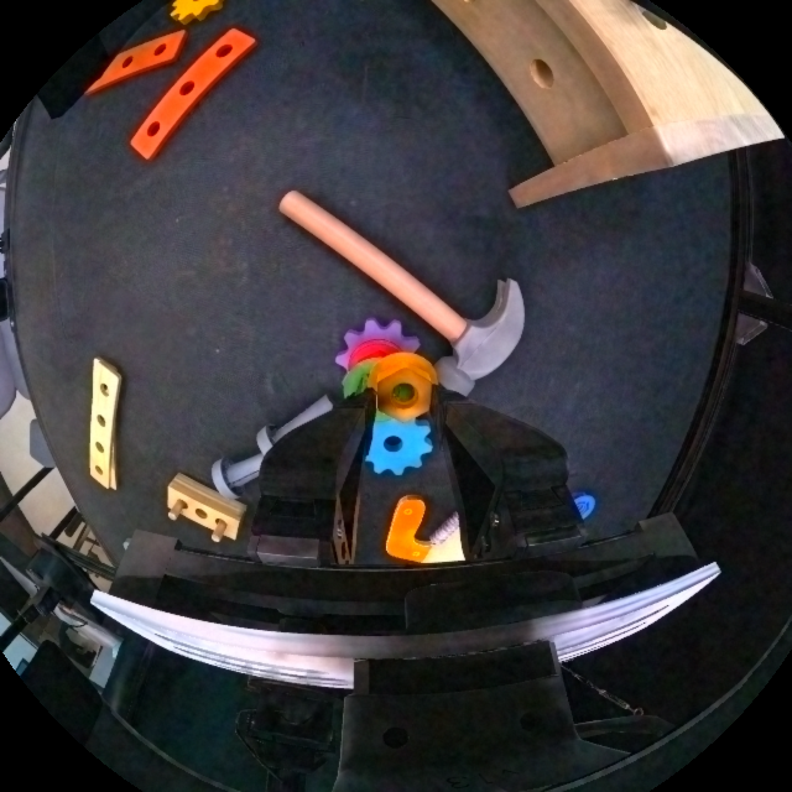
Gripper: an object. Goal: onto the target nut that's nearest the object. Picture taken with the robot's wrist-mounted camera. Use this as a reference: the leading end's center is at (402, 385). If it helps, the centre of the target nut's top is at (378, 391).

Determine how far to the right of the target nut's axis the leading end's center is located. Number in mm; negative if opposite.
12.3
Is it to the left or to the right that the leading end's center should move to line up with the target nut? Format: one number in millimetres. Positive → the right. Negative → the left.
-12.3
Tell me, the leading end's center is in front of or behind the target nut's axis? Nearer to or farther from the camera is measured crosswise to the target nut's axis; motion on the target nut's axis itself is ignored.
In front
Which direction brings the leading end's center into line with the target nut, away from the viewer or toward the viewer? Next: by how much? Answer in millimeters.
4.2 mm away
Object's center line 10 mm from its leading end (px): (404, 394)
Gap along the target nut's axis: 2.9 mm
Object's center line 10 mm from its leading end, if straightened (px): (403, 394)
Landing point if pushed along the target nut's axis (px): (402, 383)
